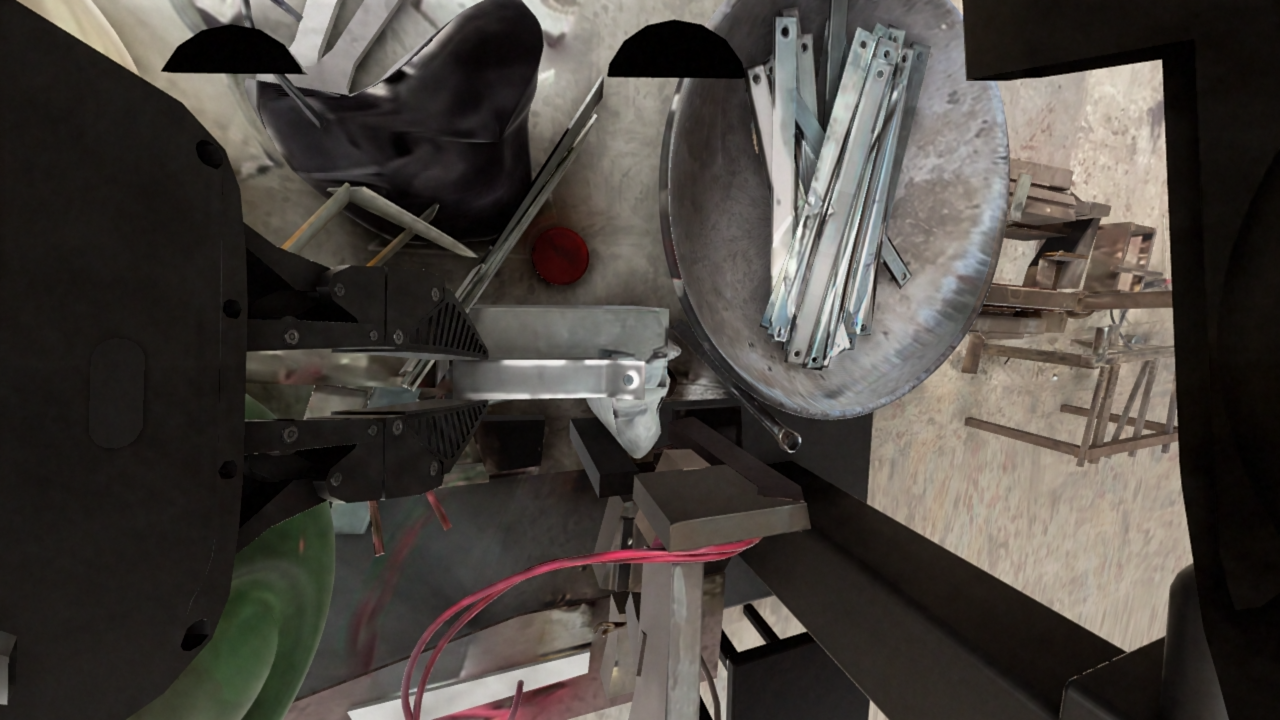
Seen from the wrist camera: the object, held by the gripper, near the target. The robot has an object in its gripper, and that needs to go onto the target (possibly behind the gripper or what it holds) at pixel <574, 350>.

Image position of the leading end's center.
(542, 372)
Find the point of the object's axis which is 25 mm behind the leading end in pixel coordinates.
(549, 375)
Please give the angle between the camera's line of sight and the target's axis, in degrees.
12°
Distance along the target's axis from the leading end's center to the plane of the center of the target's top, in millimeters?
Unclear when looking along the axis: probably 0 to 16 mm. A side view would settle it.
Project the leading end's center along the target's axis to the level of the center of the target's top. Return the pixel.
(541, 369)
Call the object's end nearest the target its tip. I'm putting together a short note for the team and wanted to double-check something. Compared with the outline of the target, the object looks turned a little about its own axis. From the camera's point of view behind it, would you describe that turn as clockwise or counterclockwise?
Clockwise
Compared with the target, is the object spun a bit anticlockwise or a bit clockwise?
clockwise
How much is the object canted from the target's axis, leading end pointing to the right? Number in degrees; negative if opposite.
-3
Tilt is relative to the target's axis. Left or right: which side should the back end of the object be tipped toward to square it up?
Left
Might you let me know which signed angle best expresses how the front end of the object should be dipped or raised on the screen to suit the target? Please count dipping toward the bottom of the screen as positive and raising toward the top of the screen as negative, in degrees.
-6°
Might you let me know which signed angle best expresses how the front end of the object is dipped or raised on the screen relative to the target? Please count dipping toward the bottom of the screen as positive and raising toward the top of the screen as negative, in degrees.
+6°
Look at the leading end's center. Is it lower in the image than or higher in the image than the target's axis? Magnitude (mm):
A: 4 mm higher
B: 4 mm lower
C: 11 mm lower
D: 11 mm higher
C
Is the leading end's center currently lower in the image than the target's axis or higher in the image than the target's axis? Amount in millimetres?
Lower, 11 mm
